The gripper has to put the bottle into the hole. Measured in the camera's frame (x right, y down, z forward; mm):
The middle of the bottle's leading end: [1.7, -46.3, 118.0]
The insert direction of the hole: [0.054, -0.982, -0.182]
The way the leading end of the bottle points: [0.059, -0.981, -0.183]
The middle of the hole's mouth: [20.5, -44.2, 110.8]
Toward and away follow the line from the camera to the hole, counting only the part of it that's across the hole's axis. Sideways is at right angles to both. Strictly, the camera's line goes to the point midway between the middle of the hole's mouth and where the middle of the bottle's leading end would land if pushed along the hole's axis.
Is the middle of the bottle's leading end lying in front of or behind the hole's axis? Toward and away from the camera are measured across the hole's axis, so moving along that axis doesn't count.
Behind

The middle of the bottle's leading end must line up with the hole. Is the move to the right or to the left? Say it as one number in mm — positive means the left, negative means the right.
-19.3

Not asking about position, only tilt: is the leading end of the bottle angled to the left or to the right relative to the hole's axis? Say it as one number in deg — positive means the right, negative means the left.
0
